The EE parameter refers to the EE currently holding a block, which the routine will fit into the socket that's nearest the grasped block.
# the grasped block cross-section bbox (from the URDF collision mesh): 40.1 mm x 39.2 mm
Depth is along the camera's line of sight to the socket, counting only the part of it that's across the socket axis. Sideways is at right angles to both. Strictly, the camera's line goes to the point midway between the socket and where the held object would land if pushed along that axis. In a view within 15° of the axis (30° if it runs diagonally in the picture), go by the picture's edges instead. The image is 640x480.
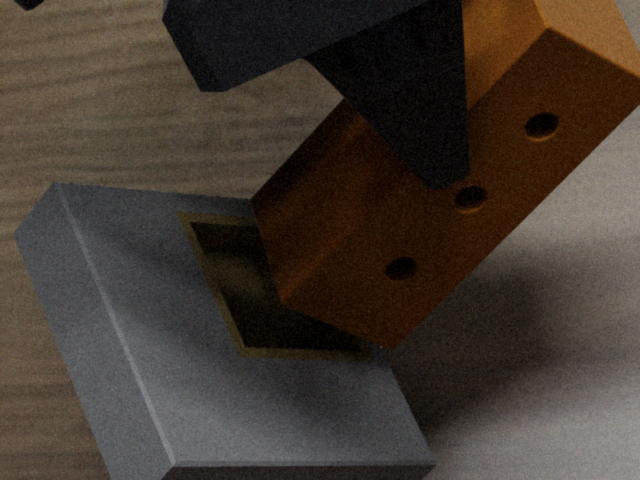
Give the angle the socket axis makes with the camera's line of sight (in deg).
54
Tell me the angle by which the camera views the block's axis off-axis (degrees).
63
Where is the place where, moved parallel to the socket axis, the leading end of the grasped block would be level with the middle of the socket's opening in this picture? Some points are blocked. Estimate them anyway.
(304, 292)
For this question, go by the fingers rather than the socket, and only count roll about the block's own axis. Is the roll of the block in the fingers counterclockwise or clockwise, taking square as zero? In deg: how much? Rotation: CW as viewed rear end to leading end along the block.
19° counterclockwise
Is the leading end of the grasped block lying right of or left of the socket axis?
Right
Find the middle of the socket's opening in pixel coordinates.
(275, 286)
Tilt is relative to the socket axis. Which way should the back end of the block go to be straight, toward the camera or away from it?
Toward the camera, by 8°.
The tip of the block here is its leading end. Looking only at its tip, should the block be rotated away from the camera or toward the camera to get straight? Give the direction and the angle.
Away from the camera, 8°
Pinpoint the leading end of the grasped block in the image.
(320, 275)
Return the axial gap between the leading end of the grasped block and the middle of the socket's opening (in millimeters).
7.7
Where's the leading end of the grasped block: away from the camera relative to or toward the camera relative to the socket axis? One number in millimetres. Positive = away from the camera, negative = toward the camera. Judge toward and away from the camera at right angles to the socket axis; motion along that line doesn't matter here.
6.8
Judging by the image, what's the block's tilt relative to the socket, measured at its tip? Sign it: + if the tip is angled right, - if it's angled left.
-2°
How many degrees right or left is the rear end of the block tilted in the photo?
2° right.
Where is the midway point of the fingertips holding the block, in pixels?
(448, 138)
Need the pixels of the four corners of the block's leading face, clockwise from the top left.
(248, 199), (357, 248), (392, 352), (279, 304)
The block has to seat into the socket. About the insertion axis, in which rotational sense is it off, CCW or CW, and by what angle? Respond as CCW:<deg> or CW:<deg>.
CW:15
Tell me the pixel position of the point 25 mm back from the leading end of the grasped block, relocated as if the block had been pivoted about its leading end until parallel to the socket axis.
(373, 217)
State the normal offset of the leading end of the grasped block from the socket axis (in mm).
9.6
